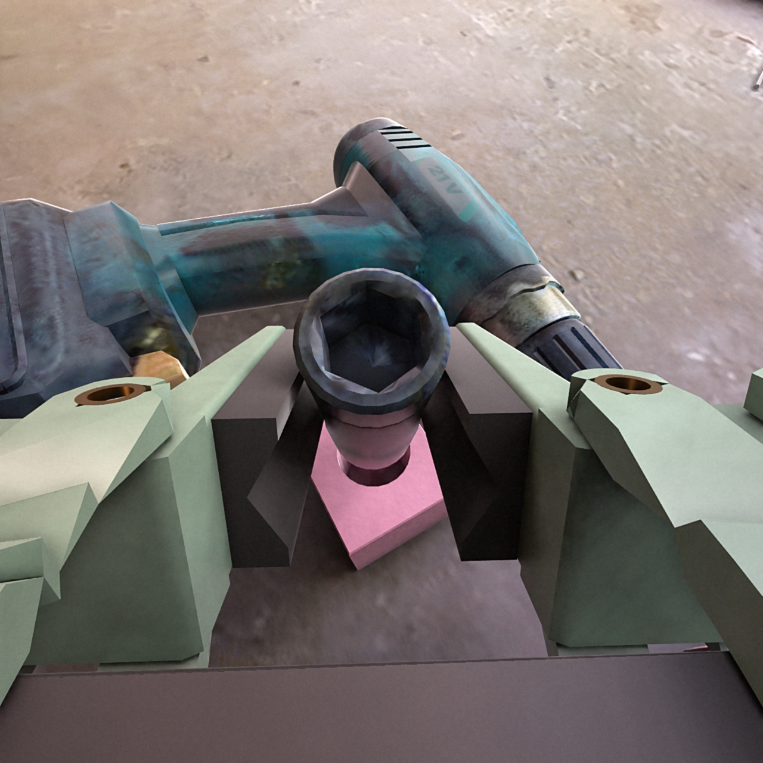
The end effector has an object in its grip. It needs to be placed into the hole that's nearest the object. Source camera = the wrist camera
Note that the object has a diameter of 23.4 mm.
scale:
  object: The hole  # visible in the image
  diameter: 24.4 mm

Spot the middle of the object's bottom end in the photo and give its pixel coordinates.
(372, 430)

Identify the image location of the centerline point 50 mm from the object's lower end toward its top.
(372, 384)

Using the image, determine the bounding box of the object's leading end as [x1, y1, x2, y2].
[333, 392, 411, 469]

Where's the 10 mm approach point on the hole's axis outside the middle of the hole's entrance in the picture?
(372, 438)

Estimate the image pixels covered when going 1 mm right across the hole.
3.0

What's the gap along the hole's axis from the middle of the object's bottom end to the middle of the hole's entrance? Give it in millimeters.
17 mm

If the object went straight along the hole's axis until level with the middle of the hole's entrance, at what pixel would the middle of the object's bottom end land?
(374, 450)

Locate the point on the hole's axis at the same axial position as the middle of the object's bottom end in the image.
(371, 430)

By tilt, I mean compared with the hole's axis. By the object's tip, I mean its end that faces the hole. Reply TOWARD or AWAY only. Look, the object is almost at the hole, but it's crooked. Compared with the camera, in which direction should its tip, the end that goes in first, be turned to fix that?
TOWARD

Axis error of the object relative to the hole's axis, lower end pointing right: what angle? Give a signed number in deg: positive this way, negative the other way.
-1

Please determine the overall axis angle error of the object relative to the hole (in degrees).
13 deg
